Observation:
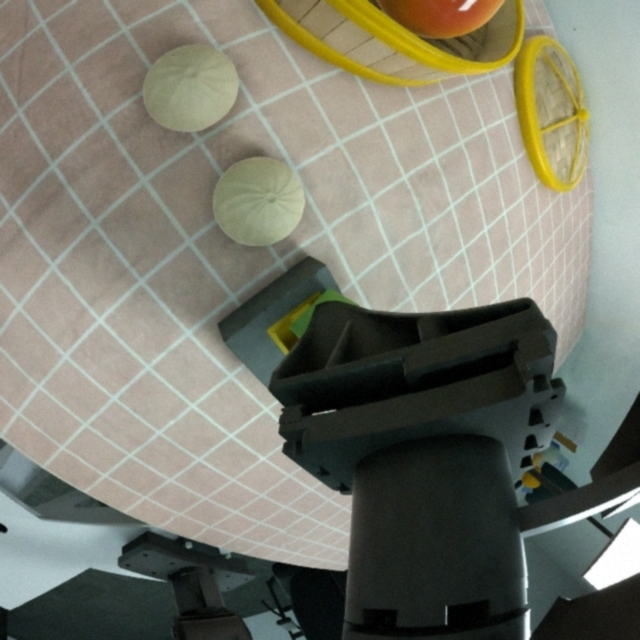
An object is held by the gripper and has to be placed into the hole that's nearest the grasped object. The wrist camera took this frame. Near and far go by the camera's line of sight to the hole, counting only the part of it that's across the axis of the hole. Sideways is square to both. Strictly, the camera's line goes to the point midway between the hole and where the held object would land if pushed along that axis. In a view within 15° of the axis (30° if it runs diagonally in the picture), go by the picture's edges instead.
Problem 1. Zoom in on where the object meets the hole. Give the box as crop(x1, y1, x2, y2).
crop(240, 240, 400, 400)
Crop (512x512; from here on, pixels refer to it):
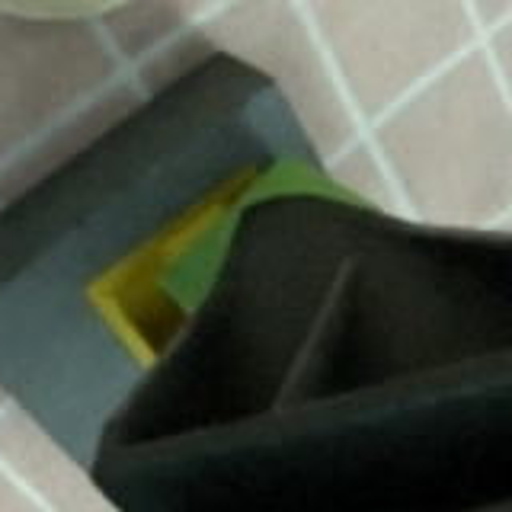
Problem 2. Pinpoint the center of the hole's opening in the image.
[218, 295]
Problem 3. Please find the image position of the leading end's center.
[269, 268]
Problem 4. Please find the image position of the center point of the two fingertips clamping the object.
[310, 260]
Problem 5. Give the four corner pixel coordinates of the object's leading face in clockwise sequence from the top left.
[154, 277], [285, 151], [372, 260], [254, 375]
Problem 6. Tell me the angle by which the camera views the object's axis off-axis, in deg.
35.8
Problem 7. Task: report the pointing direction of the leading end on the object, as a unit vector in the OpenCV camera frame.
[-0.43, -0.38, 0.82]
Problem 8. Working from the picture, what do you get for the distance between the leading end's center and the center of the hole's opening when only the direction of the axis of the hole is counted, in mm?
7
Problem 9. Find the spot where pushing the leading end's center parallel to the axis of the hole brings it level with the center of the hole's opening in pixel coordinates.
[253, 254]
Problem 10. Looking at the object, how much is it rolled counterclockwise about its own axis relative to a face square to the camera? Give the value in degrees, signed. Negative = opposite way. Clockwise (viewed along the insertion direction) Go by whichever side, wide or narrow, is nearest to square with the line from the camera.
-5.4
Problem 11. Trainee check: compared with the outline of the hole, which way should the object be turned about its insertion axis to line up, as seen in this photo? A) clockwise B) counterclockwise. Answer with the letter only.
A
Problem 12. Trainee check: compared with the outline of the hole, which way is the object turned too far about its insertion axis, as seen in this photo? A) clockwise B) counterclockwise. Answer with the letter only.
B
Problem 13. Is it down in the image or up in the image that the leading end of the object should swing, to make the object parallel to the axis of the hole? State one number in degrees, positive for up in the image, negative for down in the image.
0.7
